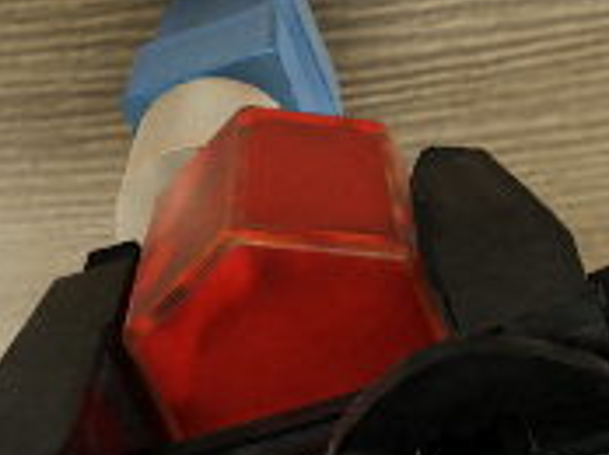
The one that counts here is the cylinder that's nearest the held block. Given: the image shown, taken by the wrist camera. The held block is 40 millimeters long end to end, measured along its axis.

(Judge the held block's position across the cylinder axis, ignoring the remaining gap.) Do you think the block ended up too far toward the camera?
Yes
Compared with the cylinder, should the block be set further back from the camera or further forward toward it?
Further back
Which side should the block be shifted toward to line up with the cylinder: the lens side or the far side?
the far side
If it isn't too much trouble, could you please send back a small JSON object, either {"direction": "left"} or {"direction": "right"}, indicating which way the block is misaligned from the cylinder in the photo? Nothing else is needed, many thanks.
{"direction": "right"}
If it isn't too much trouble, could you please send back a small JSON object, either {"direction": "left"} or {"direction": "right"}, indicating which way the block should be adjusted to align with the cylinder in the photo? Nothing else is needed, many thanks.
{"direction": "left"}
